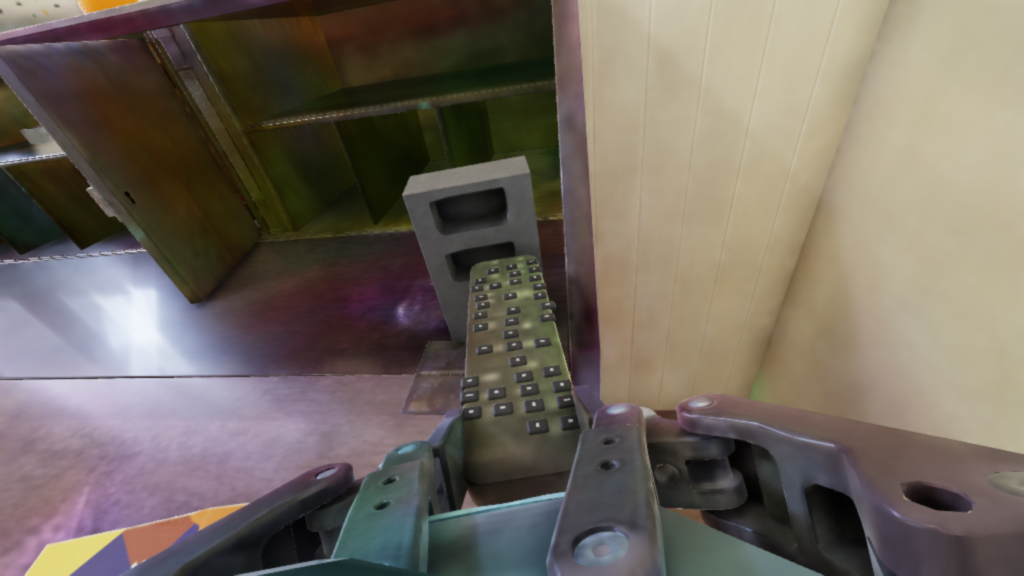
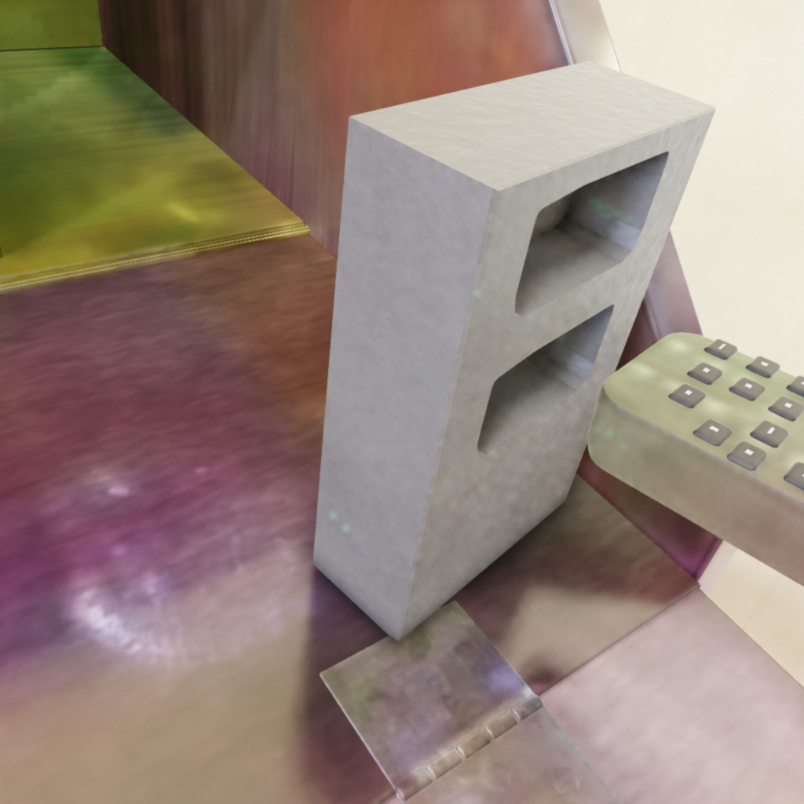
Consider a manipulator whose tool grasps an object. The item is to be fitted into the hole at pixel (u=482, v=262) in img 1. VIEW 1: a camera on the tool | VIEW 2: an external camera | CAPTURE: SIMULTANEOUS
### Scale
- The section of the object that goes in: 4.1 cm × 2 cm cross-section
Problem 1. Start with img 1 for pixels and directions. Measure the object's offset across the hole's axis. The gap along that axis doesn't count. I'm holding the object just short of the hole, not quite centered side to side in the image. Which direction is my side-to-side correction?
Leftward.
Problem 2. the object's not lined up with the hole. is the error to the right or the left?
to the right
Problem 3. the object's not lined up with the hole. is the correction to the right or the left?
to the left
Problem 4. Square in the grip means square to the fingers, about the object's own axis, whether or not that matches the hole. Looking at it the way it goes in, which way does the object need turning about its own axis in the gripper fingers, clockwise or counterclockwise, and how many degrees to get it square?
2° counterclockwise
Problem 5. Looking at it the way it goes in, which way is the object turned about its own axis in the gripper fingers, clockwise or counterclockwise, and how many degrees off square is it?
2° clockwise
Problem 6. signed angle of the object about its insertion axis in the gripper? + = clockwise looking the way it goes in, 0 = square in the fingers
+2°
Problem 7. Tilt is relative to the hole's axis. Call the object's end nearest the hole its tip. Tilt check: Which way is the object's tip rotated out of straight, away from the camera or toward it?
The tip is rotated 4° away from the camera.
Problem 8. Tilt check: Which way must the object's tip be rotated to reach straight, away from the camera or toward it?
The tip must be rotated 4° toward the camera.
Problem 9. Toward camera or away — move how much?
1.2 mm away from the camera.
